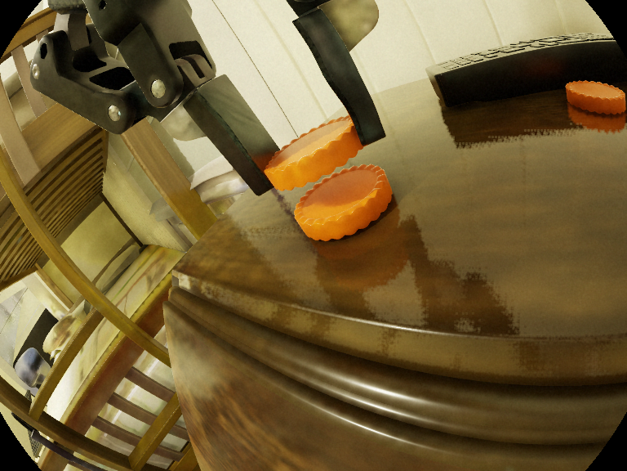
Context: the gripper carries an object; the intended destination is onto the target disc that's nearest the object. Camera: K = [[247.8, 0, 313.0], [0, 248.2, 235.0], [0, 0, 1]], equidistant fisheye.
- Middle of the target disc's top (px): [337, 190]
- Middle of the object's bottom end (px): [319, 159]
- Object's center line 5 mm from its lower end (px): [311, 145]
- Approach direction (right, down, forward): [0.47, 0.72, 0.50]
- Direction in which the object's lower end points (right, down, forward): [0.49, 0.71, 0.51]
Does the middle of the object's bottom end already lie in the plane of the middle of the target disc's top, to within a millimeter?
No
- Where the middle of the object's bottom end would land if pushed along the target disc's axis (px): [335, 188]
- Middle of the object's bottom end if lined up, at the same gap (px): [320, 160]
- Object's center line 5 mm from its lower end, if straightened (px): [311, 145]
